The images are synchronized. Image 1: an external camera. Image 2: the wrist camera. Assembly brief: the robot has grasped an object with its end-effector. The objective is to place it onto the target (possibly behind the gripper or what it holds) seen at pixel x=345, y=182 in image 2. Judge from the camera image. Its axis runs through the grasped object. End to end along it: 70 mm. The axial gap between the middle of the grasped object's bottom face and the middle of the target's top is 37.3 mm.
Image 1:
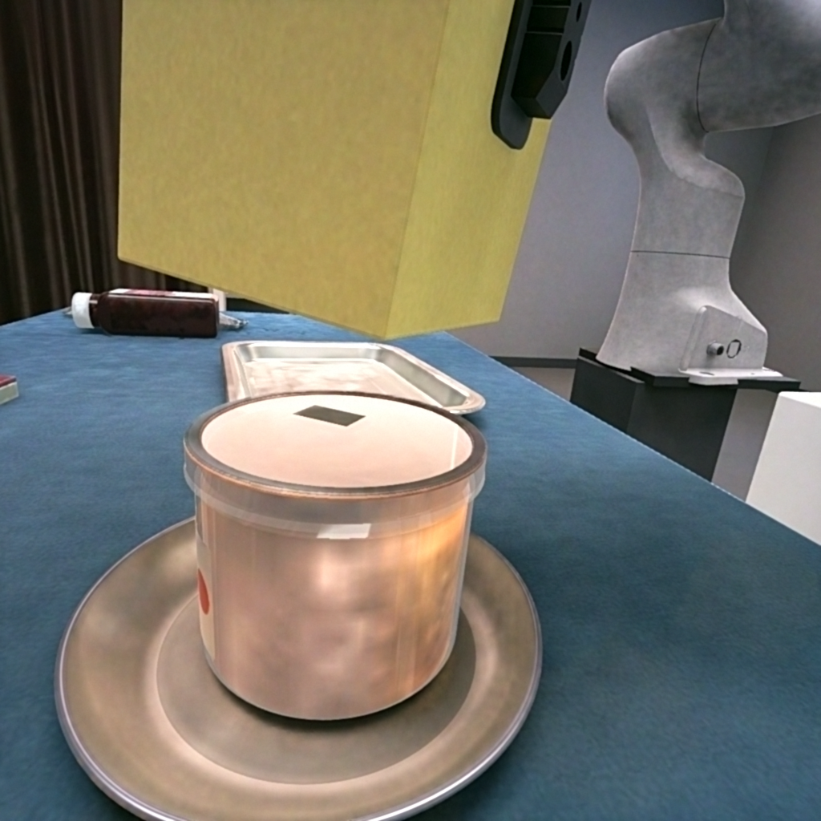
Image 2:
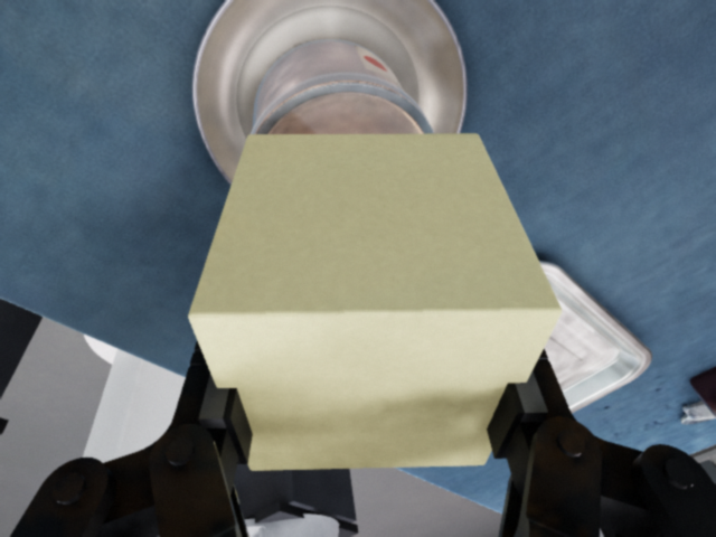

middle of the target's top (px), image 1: (342, 428)
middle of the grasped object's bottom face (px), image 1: (334, 295)
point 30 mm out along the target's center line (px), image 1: (346, 323)
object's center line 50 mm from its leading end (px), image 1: (368, 74)
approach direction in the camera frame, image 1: [-0.08, 0.95, 0.30]
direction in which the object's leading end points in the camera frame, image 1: [-0.20, 0.93, 0.32]
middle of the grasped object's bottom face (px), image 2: (362, 225)
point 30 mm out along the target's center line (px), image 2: (355, 224)
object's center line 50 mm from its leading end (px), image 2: (368, 340)
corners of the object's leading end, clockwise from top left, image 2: (247, 133), (479, 132), (445, 292), (275, 294)
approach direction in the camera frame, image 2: [-0.15, -0.66, 0.73]
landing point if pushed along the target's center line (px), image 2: (348, 172)
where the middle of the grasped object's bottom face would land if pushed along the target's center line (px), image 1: (329, 431)
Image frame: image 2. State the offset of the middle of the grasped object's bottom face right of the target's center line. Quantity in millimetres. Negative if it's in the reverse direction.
2.1
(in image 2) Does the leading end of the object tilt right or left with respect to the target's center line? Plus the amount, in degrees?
right, 7°
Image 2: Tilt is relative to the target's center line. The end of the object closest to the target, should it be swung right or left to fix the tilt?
It should be swung left.
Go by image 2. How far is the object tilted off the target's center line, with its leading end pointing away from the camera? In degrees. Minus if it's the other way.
0
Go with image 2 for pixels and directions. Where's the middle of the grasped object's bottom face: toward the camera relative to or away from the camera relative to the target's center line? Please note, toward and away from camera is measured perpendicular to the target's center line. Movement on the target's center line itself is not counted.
toward
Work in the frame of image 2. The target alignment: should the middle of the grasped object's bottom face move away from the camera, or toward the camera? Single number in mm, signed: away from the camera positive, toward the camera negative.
4.2
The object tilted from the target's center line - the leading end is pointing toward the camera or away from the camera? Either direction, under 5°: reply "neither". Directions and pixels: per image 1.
neither
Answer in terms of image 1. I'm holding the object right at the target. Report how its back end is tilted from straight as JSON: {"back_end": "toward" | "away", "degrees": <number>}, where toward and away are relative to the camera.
{"back_end": "toward", "degrees": 2}
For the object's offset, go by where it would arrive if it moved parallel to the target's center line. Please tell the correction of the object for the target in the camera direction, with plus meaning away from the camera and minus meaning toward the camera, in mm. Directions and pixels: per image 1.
+3.1 mm
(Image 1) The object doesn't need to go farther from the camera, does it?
Yes, it does.
